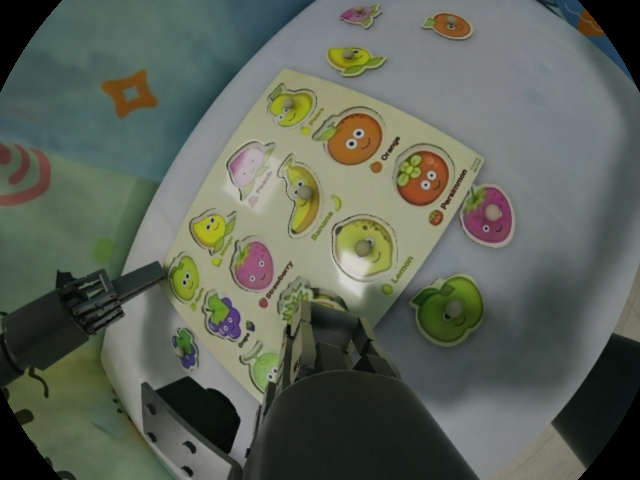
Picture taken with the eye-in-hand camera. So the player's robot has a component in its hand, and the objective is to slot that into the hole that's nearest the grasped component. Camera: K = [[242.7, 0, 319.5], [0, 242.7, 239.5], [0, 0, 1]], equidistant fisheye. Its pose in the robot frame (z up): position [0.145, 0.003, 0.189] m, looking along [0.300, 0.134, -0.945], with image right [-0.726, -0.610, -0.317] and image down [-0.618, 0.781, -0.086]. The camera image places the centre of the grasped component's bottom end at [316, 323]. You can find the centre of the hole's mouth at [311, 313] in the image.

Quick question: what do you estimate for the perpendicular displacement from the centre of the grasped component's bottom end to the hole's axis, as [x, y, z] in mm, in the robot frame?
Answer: [8.8, -1.9, 0.0]
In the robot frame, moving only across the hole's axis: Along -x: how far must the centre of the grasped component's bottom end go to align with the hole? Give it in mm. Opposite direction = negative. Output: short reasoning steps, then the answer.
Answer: Move right ≈ -5.5 mm, along [-0.77, -0.64, 0.00]
Move down in the image ≈ -7.1 mm, along [-0.64, 0.77, 0.00]
x: -5.5 × -0.77 + -7.1 × -0.64 = 8.8 mm
So: -8.8
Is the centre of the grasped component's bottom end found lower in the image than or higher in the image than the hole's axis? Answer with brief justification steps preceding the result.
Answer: Leading end at [316, 323], hole at [311, 313]
Gap along the axis ≈ 5.4 mm
Pushed straight in, it lands at [318, 322]
Its miss has a component of 8.4 px down in the image
Scale that way ≈ 1.18 px/mm
Offset = 8.4 / 1.18 = 7.1 mm
So: Lower
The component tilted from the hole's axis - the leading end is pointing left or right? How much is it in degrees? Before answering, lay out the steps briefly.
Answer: Leading end at [316, 323]
10 mm back along its center line: [310, 326]
If it were straight, that would be at [311, 327]
The difference has a component of 1.1 px left
At about 1.26 px/mm, that's 1.1 / 1.26 = 0.9 mm
Its rear end leans asin(0.9 / 10) = 5° that way, so its leading end points right
So: Right, 5°
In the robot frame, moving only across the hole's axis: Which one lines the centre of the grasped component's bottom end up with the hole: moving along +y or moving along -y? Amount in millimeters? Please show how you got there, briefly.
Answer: Move right ≈ -5.5 mm, along [-0.77, -0.64, 0.00]
Move down in the image ≈ -7.1 mm, along [-0.64, 0.77, 0.00]
y: -5.5 × -0.64 + -7.1 × 0.77 = -1.9 mm
So: -y, 1.9 mm
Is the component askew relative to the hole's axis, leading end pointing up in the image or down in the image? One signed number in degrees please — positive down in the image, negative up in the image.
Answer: 2
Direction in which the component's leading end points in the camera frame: [0.40, 0.12, 0.91]
